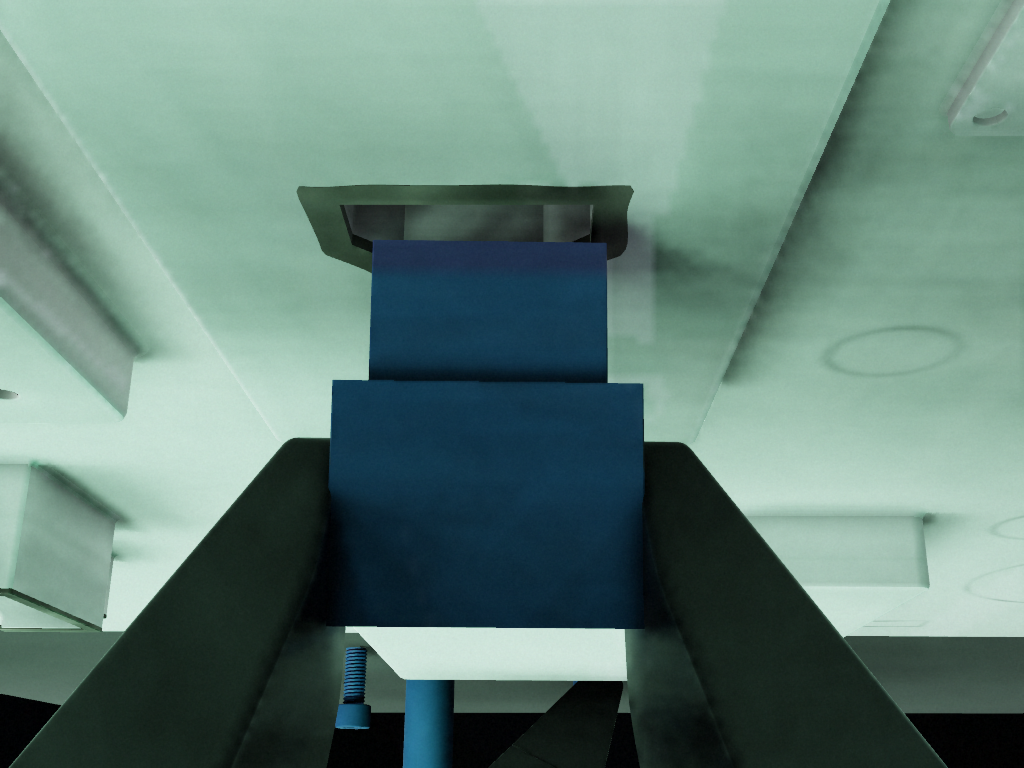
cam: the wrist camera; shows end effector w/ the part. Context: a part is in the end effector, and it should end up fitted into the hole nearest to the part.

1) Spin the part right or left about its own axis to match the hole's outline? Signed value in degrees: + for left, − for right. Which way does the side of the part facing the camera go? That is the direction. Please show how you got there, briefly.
Across its leading end, its midline runs from (377, 255) to (602, 258)
Matched to the hole, that would run from (377, 255) to (602, 258)
So it's rolled about 0°
Final answer: 0
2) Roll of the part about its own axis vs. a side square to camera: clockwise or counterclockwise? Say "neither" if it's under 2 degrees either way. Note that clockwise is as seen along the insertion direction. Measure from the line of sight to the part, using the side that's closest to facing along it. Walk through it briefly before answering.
Across its leading end, its midline runs from (377, 255) to (602, 258)
Square to the camera, that would run from (377, 255) to (601, 258)
So it's rolled about 0°
Final answer: neither
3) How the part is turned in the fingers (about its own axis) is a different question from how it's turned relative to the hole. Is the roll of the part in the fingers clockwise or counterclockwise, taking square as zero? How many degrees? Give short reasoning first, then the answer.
Across its leading end, its midline runs from (377, 255) to (602, 258)
Square in the fingers, that would run from (377, 255) to (601, 258)
So it's rolled about 0°
Final answer: 0 degrees
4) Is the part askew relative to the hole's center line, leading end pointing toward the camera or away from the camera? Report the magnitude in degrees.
toward, 10 degrees
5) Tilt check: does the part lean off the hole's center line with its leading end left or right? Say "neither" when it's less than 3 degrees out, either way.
neither
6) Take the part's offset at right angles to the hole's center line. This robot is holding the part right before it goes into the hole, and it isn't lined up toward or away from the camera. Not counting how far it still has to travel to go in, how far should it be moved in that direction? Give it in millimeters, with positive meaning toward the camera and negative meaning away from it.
-2.0 mm
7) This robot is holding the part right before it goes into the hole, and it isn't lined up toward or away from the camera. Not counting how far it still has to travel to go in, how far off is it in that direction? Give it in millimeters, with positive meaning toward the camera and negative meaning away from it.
+2.0 mm
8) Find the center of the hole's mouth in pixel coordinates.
(467, 236)
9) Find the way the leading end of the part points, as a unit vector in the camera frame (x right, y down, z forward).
[0.01, -0.98, 0.18]
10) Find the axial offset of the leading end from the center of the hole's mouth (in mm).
2.7 mm
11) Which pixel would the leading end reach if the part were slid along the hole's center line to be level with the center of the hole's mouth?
(490, 224)
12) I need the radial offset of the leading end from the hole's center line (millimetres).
2.6 mm
